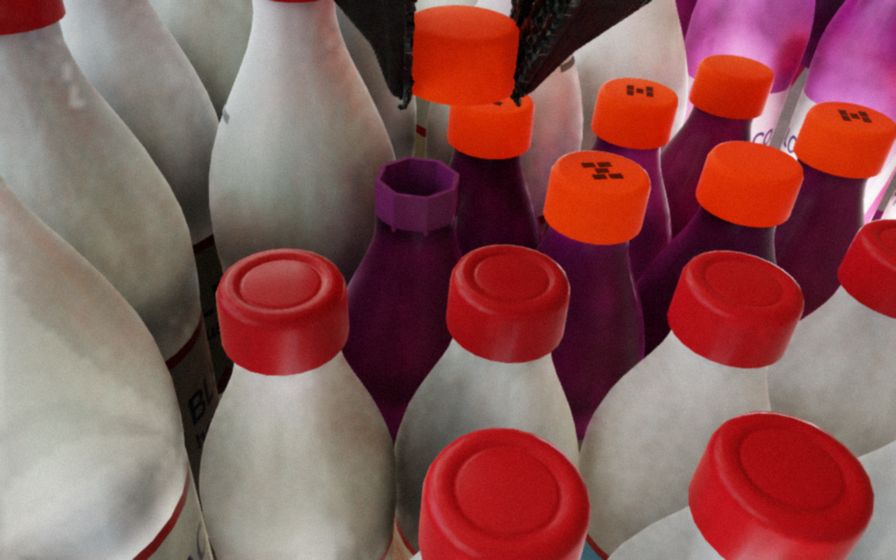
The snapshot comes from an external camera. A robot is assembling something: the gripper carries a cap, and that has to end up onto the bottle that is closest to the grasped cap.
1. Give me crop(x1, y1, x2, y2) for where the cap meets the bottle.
crop(280, 0, 580, 300)
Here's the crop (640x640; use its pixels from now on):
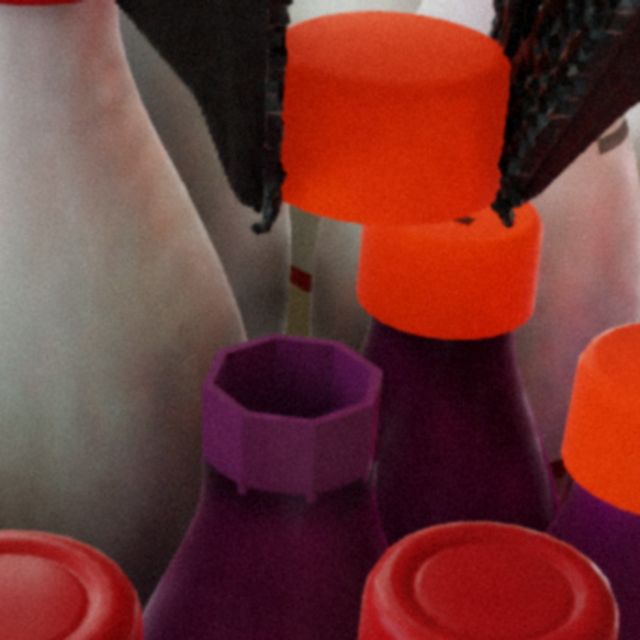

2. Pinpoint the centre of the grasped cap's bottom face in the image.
(382, 174)

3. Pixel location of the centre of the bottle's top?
(293, 376)

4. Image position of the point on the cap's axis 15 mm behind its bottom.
(389, 52)

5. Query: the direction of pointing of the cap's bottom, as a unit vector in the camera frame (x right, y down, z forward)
[-0.05, 0.79, 0.61]

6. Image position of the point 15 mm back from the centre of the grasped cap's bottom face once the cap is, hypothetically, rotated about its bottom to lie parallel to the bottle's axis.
(390, 52)

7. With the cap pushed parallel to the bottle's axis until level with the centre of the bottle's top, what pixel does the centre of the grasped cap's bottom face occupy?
(366, 385)

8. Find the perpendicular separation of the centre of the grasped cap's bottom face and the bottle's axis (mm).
10.1 mm
